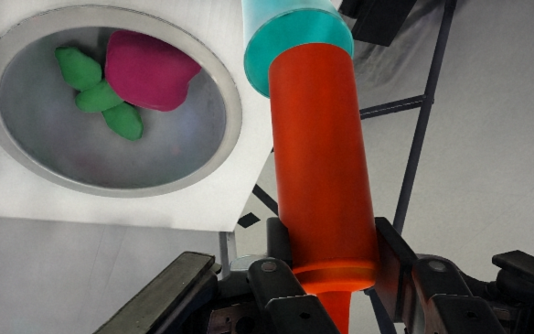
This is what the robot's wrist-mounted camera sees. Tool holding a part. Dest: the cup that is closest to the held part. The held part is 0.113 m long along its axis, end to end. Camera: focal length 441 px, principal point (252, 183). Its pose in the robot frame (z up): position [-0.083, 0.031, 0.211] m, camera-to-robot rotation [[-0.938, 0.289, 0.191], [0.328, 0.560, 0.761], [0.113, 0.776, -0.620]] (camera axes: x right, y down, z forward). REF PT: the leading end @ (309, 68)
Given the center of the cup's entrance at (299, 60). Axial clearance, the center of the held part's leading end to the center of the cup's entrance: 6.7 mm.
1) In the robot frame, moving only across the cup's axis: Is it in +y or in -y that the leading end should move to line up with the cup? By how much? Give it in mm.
-y, 0.8 mm
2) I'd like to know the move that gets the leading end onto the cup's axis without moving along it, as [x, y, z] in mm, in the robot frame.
[3.3, -0.8, 0.0]
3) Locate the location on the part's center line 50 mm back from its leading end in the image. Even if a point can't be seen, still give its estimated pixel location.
(320, 177)
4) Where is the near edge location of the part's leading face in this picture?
(300, 42)
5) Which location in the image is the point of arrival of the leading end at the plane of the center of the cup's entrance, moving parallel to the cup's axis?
(306, 58)
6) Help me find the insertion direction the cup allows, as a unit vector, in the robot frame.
[0.00, 0.00, -1.00]
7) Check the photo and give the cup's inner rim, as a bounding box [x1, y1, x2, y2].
[246, 11, 351, 101]
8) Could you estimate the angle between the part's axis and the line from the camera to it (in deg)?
55°
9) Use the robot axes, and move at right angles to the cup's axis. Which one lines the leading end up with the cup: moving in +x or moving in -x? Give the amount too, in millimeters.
+x, 3.3 mm
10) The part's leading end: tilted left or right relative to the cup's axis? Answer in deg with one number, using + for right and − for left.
9
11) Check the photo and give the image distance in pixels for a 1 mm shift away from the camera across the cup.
1.9
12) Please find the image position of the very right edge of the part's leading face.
(352, 59)
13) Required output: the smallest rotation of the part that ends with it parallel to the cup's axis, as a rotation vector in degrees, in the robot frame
[15, -10, 0]
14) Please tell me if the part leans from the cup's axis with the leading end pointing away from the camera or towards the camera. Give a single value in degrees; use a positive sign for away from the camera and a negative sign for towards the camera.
-15
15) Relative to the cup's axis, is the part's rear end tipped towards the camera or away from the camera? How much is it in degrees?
Away, 15°
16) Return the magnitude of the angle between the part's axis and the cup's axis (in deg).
18°
